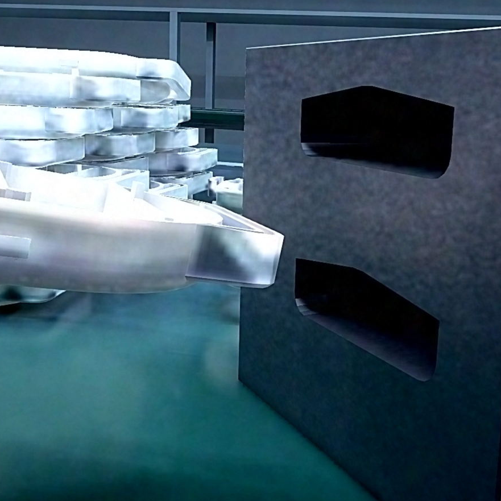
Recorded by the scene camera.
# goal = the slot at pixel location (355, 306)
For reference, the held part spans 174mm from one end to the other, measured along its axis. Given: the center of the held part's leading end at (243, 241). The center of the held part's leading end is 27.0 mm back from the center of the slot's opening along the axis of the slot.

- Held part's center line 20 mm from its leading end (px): (154, 228)
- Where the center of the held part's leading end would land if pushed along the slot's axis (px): (345, 234)
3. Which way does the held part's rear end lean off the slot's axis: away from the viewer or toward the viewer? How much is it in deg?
1.2° away
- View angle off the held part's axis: 68.0°
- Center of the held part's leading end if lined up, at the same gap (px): (253, 322)
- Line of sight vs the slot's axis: 57.0°
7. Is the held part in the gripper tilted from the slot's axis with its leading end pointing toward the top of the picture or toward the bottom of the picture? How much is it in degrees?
12.1° down
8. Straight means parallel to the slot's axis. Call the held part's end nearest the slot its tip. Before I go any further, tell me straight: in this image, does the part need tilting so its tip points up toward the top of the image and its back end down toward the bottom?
Yes
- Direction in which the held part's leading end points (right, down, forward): [0.84, 0.16, 0.51]
